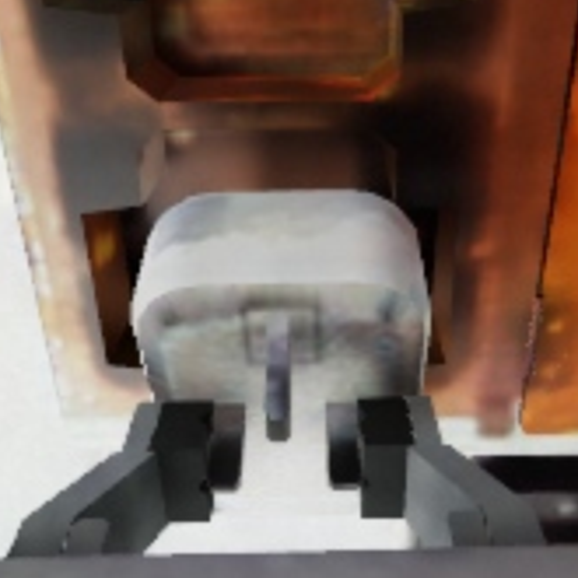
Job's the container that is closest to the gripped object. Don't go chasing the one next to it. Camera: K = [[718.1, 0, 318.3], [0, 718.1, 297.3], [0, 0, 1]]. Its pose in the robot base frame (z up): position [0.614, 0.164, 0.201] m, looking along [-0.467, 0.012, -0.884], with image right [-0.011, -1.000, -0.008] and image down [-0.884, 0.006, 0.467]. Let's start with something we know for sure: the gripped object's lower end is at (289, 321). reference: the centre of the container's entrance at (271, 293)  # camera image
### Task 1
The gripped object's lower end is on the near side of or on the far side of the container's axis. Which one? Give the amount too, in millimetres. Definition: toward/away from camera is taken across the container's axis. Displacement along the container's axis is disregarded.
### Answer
Near side, 1.2 mm

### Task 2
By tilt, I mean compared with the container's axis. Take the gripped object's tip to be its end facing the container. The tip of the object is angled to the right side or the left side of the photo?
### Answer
It is angled to the left side.

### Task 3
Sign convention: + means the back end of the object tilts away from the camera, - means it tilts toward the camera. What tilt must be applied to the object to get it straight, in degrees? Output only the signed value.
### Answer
-15

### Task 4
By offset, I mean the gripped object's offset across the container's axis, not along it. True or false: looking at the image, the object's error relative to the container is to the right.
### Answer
True

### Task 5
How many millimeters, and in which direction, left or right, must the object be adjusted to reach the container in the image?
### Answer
5.1 mm, left

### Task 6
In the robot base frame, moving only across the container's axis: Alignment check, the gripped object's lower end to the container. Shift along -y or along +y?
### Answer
+y

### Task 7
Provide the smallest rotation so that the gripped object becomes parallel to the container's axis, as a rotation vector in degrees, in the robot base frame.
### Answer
[-1, 15, 0]

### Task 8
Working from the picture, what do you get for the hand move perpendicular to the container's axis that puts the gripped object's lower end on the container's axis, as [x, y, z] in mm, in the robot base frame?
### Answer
[-0.5, 5.3, 0.0]
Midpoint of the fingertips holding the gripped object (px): (286, 421)
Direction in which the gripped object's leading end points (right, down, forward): [-0.02, -0.68, 0.73]
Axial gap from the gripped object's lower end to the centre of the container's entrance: 15.4 mm
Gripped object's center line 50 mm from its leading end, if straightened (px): (276, 462)
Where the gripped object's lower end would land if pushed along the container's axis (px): (291, 291)
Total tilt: 15°
